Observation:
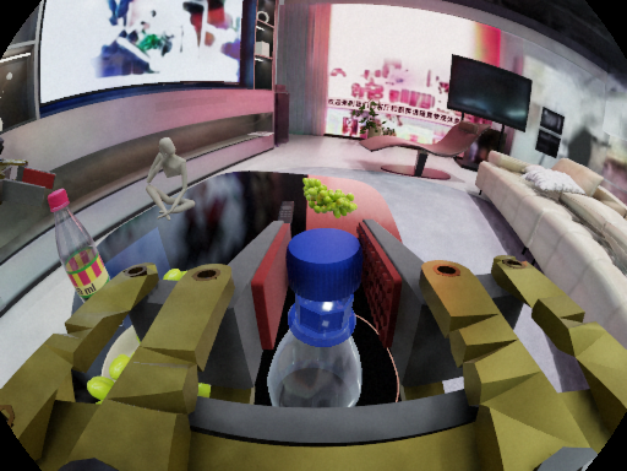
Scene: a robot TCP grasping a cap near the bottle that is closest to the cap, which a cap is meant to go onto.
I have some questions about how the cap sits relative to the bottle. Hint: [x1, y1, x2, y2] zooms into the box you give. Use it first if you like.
[270, 230, 400, 360]
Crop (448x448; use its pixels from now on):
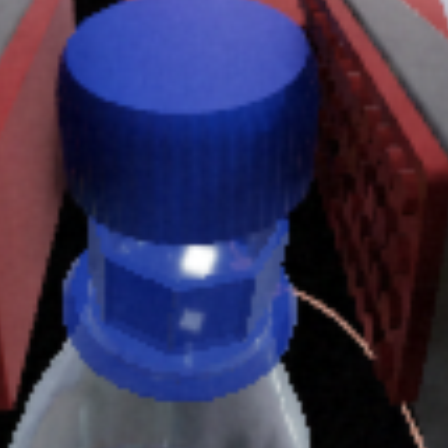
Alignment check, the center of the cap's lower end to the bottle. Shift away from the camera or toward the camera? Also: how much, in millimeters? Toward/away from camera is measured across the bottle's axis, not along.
2.9 mm toward
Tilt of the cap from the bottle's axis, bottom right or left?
right
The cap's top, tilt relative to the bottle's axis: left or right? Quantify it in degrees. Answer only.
5° left
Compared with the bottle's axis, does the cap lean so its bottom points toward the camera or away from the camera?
toward
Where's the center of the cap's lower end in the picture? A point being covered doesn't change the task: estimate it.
(188, 160)
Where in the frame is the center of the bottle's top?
(188, 214)
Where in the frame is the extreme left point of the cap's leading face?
(65, 157)
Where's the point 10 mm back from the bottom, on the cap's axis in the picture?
(187, 90)
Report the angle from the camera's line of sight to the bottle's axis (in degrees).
46
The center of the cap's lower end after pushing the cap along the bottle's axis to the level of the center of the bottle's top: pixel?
(185, 198)
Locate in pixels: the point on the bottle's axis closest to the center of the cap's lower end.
(192, 176)
